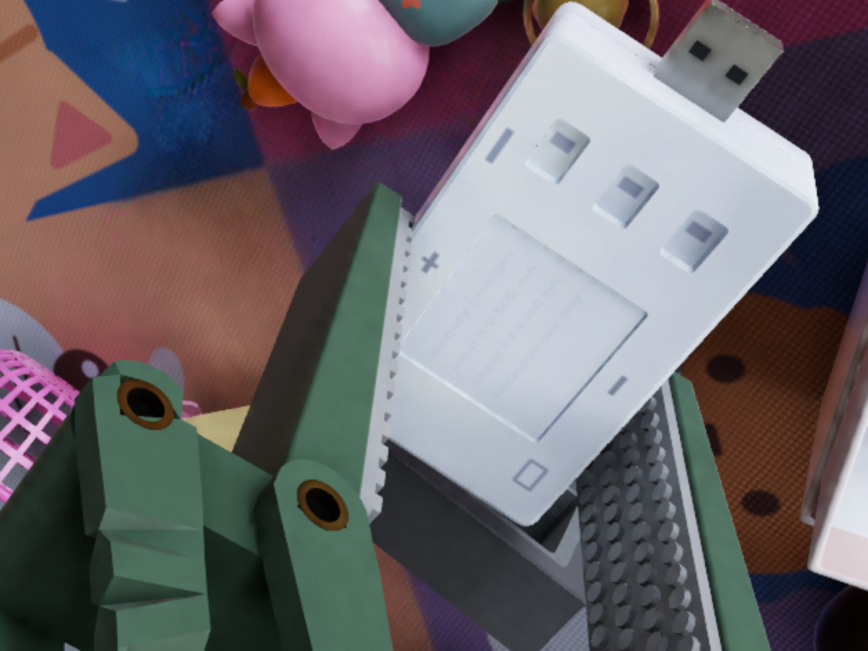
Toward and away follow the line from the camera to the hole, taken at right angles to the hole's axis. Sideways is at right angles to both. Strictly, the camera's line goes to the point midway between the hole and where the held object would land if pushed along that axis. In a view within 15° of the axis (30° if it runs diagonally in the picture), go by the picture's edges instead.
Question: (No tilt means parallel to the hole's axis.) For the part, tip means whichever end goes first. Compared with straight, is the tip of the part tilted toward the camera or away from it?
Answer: The tip is tilted 2° toward the camera.

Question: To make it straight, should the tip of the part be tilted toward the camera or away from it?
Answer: The tip should be tilted 2° away from the camera.

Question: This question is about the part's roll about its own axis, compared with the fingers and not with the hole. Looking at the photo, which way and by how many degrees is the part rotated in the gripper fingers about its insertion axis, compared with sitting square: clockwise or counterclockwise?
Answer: clockwise, 11°

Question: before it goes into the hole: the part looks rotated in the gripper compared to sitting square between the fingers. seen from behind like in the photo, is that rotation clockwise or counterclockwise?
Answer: clockwise

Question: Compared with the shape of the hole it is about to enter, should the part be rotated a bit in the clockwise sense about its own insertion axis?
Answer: Yes

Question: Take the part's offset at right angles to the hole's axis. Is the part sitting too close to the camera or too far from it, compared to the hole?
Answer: Too close

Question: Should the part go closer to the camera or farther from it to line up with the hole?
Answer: Farther

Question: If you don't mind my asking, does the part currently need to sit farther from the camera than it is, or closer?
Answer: farther

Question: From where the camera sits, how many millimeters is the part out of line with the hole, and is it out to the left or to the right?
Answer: 9 mm, to the left
